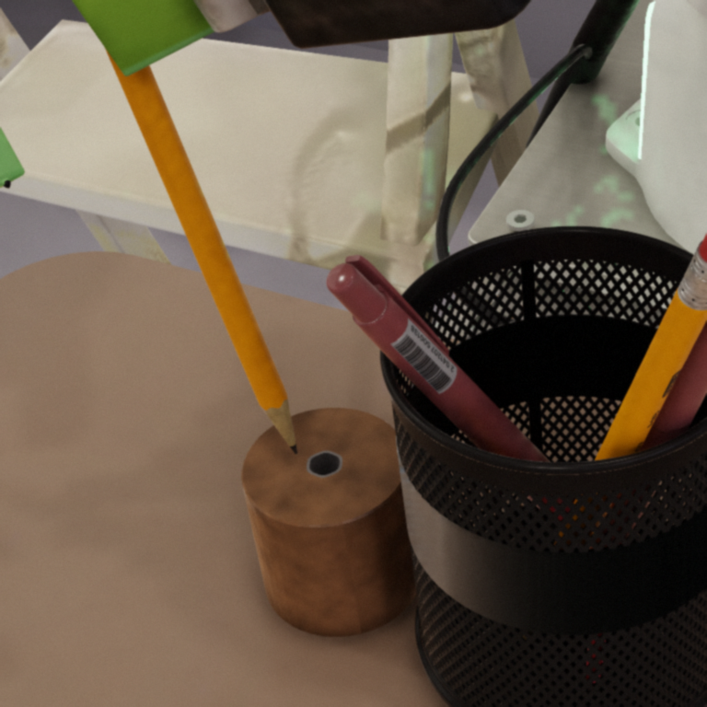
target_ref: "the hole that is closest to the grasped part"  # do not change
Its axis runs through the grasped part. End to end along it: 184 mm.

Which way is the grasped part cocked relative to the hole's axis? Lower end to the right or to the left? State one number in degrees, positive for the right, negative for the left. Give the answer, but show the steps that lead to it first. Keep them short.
Lower end at (296, 453)
50 mm back along its center line: (230, 299)
If it were straight, that would be at (268, 302)
The difference has a component of 36.9 px to the left
At about 4.22 px/mm, that's 36.9 / 4.22 = 8.7 mm
Its back end leans asin(8.7 / 50) = 10° that way, so its lower end points to the right
Answer: 10
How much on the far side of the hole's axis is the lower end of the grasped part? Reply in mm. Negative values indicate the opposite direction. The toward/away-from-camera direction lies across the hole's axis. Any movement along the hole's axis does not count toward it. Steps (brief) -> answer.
Lower end at (296, 453), hole at (324, 463)
Gap along the axis ≈ 3.0 mm
Pushed straight in, it lands at (297, 462)
Its miss has a component of 6.6 px further from the camera
Scale that way ≈ 2.71 px/mm
Offset = 6.6 / 2.71 = 2.4 mm
Answer: 2.4
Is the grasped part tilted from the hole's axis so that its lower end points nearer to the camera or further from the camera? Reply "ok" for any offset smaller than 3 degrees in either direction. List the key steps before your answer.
If it were straight, the grasped part would be seen about 47° from end-on
It's seen about 53° from end-on
Its back end leans 53 - 47 = 6° further from the camera, so its lower end points nearer to the camera
Answer: Nearer
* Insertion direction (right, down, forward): [0.11, 0.75, 0.65]
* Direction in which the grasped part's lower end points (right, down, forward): [0.29, 0.77, 0.57]
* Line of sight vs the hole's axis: 46 degrees
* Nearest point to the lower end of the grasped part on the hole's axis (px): (323, 455)
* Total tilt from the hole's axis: 11 degrees
